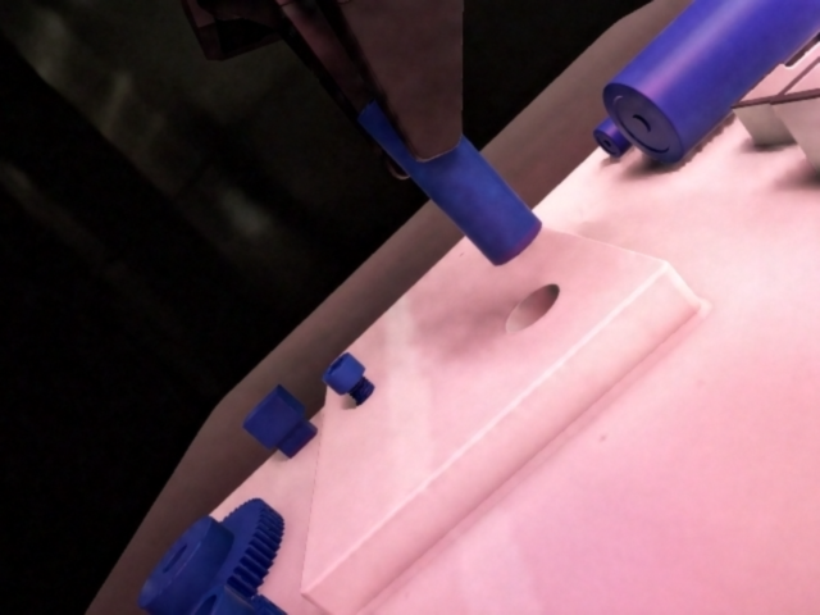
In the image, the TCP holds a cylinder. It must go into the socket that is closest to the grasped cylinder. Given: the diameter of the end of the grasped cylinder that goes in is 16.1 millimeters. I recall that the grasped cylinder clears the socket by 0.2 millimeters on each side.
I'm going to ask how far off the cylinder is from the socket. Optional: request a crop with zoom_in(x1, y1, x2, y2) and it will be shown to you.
zoom_in(330, 100, 650, 420)
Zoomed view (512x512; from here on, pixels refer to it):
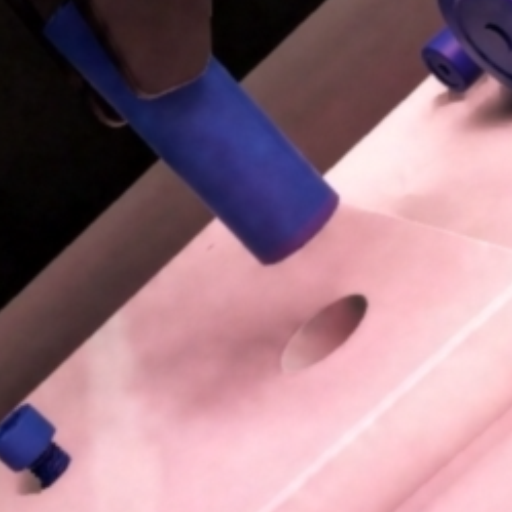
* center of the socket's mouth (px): x=323, y=331
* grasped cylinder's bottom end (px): x=301, y=231
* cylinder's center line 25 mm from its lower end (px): x=193, y=115
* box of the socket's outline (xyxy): [281, 294, 366, 370]
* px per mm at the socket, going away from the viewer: 2.4
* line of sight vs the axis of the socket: 68 deg
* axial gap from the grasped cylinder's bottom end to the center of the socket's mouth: 14 mm
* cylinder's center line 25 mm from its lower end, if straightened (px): x=195, y=114
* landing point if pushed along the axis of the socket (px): x=356, y=293
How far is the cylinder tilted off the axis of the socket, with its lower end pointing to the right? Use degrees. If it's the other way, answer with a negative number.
1
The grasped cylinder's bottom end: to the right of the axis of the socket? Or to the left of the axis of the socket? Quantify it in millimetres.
right, 8 mm
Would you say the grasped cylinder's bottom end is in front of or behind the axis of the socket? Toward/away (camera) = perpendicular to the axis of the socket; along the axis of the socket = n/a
behind
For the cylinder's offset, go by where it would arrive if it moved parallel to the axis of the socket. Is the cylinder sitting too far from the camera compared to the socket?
Yes
